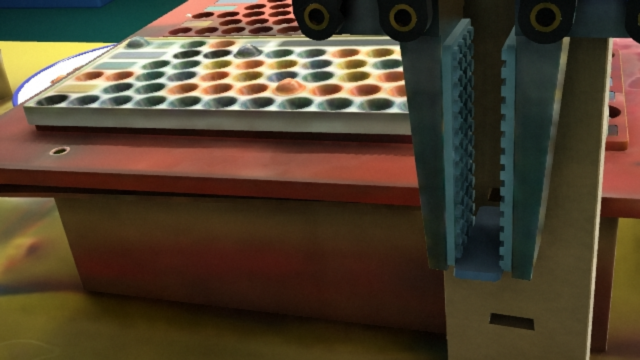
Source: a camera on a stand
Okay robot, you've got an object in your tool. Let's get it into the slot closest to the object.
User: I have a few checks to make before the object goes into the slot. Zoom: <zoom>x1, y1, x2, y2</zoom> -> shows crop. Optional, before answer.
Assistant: <zoom>470, 170, 600, 300</zoom>
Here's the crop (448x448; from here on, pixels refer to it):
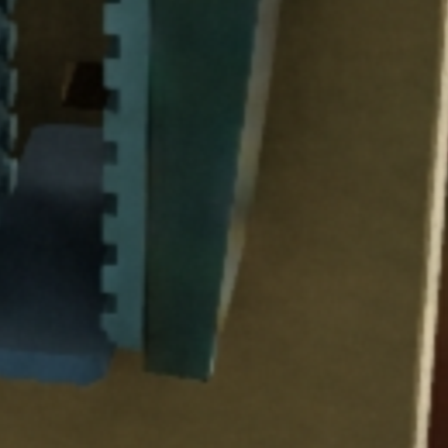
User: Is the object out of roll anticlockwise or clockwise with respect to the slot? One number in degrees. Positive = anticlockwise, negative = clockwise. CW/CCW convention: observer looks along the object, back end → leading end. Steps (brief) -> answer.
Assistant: Across its leading end, its midline runs from (33, 132) to (175, 140)
Matched to the slot, that would run from (33, 129) to (175, 143)
So it's rolled about 3° anticlockwise
Final answer: 3
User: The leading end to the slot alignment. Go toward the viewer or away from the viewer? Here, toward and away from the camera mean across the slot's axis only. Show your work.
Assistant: Leading end at (103, 136), slot at (147, 91)
Gap along the axis ≈ 4.7 mm
Pushed straight in, it lands at (113, 107)
Its miss has a component of 25.6 px away from the viewer
Scale that way ≈ 10.04 px/mm
Offset = 25.6 / 10.04 = 2.5 mm
Final answer: Toward
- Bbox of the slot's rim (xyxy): [62, 61, 235, 123]
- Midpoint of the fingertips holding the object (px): (59, 238)
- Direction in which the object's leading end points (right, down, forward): [0.37, -0.46, 0.81]
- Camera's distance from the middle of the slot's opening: 22.7 cm
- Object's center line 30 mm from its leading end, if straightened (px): (33, 343)
